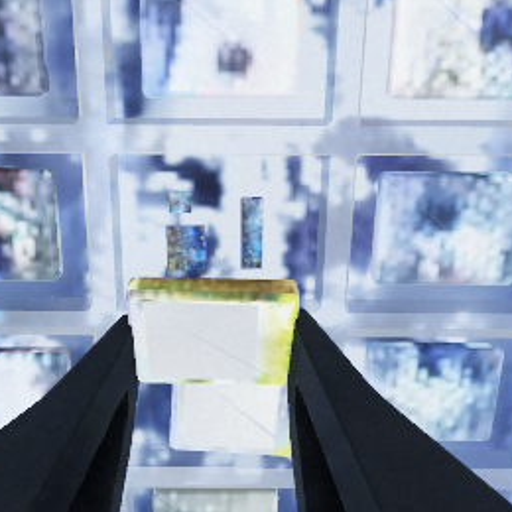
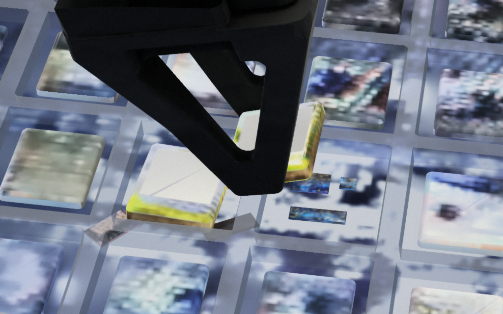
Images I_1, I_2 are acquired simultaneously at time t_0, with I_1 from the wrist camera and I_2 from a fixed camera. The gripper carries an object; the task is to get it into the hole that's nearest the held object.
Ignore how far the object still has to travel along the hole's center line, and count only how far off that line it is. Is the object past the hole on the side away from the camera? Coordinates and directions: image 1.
Yes
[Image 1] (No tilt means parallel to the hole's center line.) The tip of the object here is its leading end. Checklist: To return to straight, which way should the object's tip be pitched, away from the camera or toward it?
The tip should be pitched 18° away from the camera.
